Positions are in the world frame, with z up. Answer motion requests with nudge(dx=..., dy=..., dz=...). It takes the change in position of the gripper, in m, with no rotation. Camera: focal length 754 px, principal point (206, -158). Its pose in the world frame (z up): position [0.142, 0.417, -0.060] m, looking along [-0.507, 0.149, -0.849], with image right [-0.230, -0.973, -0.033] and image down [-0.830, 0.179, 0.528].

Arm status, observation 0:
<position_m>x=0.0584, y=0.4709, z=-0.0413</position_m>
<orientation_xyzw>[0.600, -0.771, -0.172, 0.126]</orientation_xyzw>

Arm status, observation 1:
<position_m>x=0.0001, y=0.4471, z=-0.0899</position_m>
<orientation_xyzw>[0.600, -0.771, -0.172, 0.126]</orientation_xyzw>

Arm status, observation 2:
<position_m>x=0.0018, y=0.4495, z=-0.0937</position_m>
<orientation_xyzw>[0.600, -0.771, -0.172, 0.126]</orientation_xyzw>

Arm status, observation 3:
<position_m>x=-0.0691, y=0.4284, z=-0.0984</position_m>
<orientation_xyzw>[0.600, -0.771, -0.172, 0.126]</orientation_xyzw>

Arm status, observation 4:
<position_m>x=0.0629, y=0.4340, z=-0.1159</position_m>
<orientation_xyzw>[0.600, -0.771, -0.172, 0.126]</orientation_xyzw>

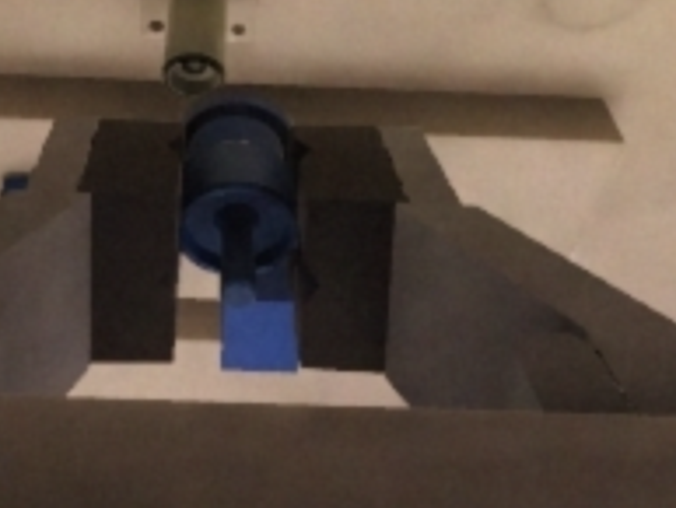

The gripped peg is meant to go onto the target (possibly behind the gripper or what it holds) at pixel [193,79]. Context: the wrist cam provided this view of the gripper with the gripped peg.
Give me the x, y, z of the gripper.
x=0.0629, y=0.4340, z=-0.1159
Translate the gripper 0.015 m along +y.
nudge(dx=0.0000, dy=0.0150, dz=0.0000)
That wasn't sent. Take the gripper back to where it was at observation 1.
nudge(dx=-0.0628, dy=0.0131, dz=0.0260)
